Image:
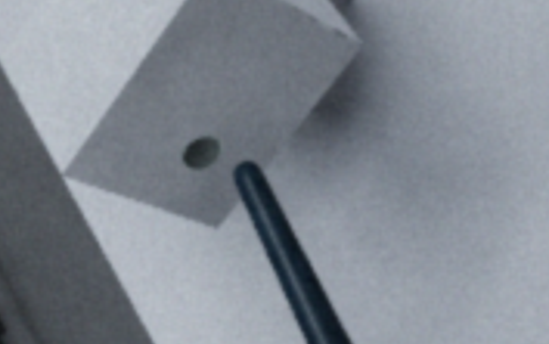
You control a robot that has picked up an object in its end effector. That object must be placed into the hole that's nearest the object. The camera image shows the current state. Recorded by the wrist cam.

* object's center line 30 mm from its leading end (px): (323, 331)
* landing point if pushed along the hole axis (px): (219, 128)
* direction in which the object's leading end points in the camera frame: [-0.41, -0.84, 0.36]

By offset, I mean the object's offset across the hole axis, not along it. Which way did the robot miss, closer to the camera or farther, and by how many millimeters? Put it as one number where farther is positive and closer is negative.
-2.6 mm

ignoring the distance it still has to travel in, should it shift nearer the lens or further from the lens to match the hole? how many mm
further from the lens, 2.6 mm
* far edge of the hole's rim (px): (209, 165)
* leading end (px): (242, 165)
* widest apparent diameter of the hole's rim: 40 px
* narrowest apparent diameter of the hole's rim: 29 px
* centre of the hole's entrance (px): (201, 153)
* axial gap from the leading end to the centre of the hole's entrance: 9.2 mm

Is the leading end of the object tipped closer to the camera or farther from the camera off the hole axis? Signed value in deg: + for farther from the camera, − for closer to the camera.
-14
